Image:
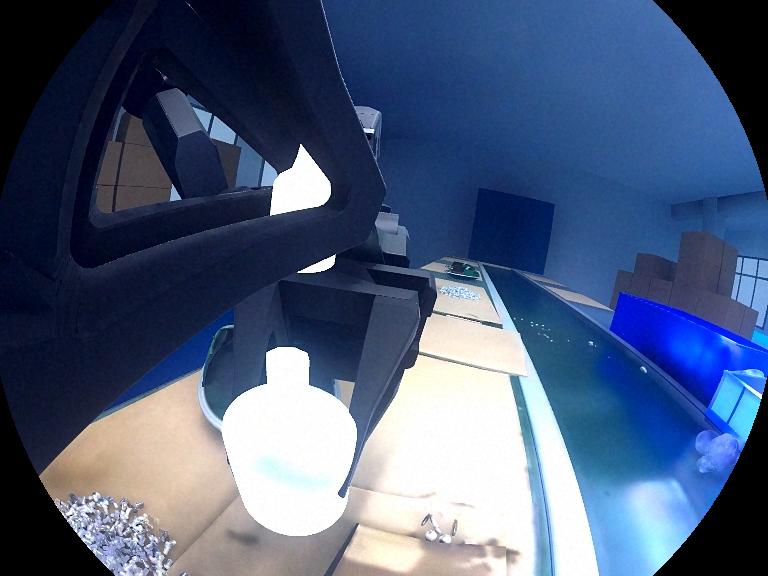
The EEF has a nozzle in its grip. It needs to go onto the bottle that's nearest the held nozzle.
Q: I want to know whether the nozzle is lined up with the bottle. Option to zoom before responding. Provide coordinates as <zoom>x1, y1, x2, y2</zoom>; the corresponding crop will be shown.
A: <zoom>150, 80, 490, 420</zoom>
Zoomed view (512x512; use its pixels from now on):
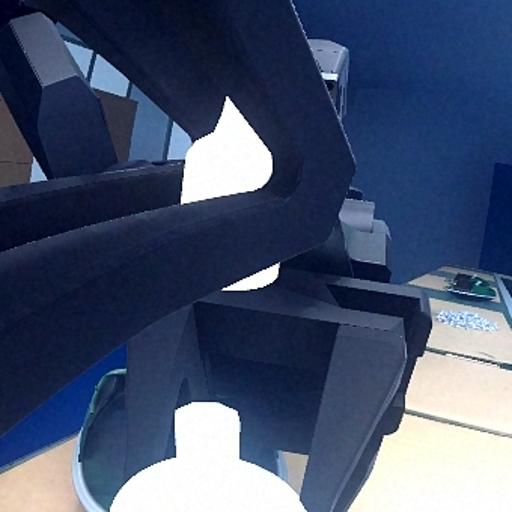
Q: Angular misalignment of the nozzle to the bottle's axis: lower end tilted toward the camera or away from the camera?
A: away
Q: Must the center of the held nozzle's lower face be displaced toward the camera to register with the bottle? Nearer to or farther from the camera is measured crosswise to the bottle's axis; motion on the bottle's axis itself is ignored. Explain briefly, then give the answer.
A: Lower end at [227, 268], bottle at [207, 416]
Gap along the axis ≈ 28.7 mm
Pushed straight on, it lands at [218, 423]
Its miss has a component of 6.5 px toward the camera
Scale that way ≈ 2.56 px/mm
Offset = 6.5 / 2.56 = 2.5 mm
=> no
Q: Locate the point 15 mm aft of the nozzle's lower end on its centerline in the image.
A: [236, 177]
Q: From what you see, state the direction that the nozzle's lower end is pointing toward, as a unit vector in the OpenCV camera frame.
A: [-0.20, 0.88, 0.44]
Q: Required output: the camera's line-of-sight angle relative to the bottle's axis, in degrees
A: 61°
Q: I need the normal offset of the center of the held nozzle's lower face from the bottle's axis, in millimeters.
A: 3.3 mm
